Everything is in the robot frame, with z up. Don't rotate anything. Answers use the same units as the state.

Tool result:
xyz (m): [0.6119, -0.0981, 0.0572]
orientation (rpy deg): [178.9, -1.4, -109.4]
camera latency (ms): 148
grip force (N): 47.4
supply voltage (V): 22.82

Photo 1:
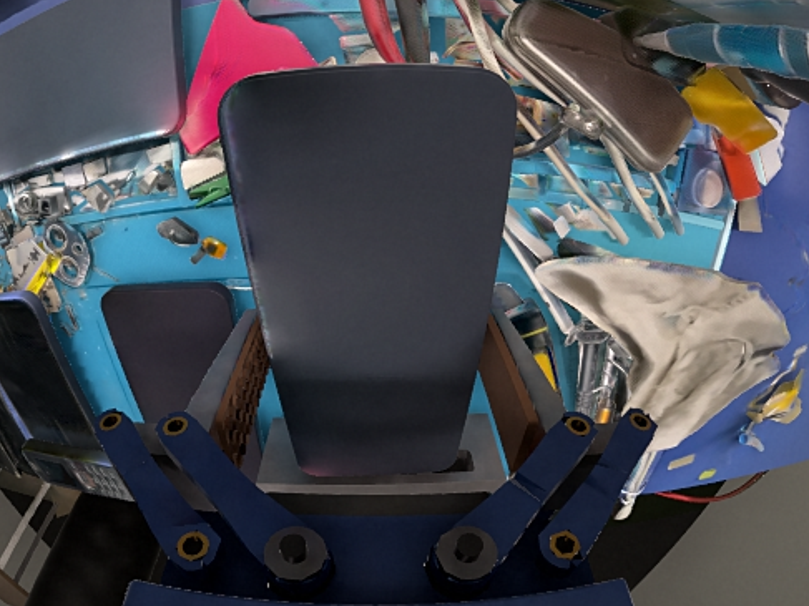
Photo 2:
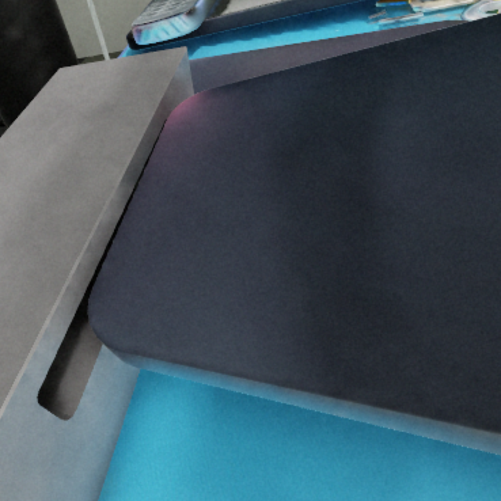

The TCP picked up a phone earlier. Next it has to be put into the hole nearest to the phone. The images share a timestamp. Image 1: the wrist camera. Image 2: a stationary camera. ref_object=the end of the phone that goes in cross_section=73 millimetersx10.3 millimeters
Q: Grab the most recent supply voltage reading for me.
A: 22.82 V

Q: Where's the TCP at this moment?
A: [0.6119, -0.0981, 0.0572]
